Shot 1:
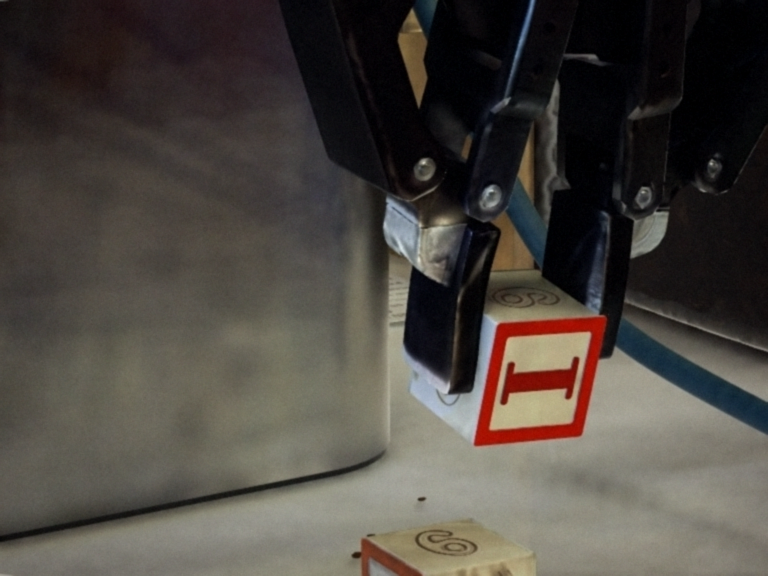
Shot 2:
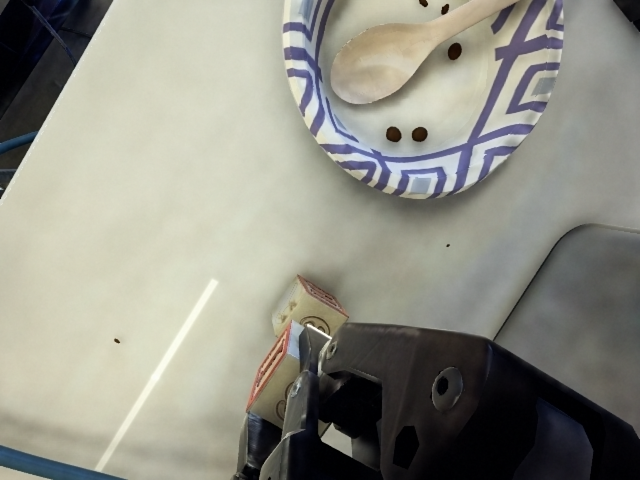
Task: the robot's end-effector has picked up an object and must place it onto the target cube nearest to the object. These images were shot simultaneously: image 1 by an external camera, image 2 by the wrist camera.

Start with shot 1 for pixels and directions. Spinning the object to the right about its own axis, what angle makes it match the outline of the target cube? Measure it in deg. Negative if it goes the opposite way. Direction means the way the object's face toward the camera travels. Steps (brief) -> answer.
Across its leading end, its midline runs from (438, 418) to (547, 410)
Matched to the target cube, that would run from (437, 418) to (548, 410)
So it's rolled about 1° to the right
Answer: -1
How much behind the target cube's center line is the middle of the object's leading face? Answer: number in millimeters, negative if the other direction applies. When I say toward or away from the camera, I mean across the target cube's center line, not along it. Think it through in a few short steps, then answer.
Shot 1: leading end at (493, 414), target cube at (447, 544)
Shot 2: leading end at (302, 361), target cube at (313, 326)
Let g be the gap along the axis, d the offset away from shot 1's camera, and s the offset to the right in shot 1
s ≈ 10.6 mm
In shot 1 it looks 29.7 mm out along the axis: 0.94 g + 0.33 d = 29.7
In shot 2 it looks 12.1 mm out along the axis: 0.47 g + 0.88 d + 0.05 s = 12.1
Solving: g = 33.2 mm, d = -4.6 mm
Answer: -4.6
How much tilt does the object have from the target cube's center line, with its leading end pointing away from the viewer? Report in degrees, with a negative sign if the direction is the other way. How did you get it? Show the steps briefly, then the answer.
If it were straight, the object would be seen about 74° from end-on
It's seen about 68° from end-on
Its back end leans 74 - 68 = 6° toward the viewer, so its leading end points away from the viewer
Answer: 6
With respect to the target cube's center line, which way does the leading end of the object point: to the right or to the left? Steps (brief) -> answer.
Leading end at (493, 414)
20 mm back along its center line: (508, 333)
If it were straight, that would be at (494, 329)
The difference has a component of 14.1 px to the right
At about 4.42 px/mm, that's 14.1 / 4.42 = 3.2 mm
Its back end leans asin(3.2 / 20) = 9° that way, so its leading end points to the left
Answer: left
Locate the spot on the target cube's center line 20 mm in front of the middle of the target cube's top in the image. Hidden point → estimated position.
(447, 462)
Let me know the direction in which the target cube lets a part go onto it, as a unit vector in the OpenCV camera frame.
[0.01, 0.97, 0.23]
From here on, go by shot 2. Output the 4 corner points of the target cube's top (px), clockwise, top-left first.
(306, 290), (350, 317), (319, 360), (274, 336)
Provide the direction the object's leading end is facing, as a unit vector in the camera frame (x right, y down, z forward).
[-0.02, -0.18, 0.98]
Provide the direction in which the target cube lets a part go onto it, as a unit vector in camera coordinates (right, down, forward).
[-0.21, -0.21, 0.96]
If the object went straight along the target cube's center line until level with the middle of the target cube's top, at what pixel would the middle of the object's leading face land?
(292, 329)
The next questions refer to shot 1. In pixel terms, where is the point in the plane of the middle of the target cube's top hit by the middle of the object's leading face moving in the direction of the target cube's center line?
(493, 551)
